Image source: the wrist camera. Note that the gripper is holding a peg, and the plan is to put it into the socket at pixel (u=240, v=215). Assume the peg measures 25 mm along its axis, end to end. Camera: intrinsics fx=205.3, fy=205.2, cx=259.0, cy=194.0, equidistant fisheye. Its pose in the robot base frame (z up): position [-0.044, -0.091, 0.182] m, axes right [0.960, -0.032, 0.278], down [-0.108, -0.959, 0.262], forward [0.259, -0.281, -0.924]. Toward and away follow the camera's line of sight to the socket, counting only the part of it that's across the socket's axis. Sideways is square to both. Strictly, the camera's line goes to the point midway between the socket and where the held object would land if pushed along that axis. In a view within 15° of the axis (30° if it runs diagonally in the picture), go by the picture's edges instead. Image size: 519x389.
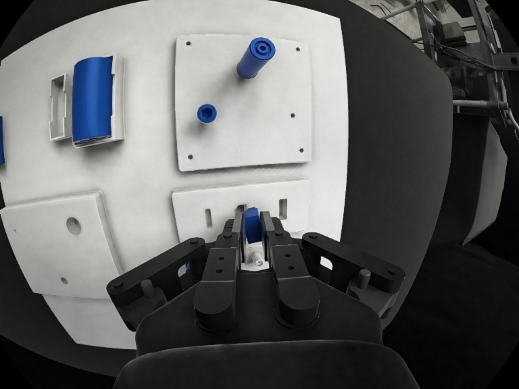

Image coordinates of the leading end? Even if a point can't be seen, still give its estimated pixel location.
[252, 216]
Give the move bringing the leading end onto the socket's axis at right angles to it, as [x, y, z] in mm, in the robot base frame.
[-9.5, 1.9, 0.0]
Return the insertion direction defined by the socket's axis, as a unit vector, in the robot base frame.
[0.00, 0.00, -1.00]
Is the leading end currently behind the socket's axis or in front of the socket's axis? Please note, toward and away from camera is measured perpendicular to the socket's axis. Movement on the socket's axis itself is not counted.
behind
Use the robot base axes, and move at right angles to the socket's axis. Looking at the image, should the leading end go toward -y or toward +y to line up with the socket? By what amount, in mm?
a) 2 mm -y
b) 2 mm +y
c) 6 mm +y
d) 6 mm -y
b
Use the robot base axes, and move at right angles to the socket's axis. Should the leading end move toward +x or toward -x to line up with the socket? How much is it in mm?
-x, 10 mm
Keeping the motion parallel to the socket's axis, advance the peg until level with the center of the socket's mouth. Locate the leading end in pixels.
[252, 216]
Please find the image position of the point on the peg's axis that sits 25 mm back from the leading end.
[253, 229]
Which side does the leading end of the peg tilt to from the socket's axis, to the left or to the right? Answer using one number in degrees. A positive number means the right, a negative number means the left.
12
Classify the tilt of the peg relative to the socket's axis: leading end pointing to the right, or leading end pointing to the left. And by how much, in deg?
right, 12°
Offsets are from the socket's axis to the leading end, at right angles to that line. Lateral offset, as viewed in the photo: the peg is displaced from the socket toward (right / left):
Right
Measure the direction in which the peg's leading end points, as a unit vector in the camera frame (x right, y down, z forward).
[-0.05, -0.27, 0.96]
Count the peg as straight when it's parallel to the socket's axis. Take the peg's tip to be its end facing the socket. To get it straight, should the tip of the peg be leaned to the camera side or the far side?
Lean it 7° to the camera side.
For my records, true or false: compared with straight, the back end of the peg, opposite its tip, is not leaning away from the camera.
True
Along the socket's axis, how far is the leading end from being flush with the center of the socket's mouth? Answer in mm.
1 mm
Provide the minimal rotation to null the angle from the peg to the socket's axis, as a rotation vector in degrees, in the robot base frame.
[1, 13, 0]
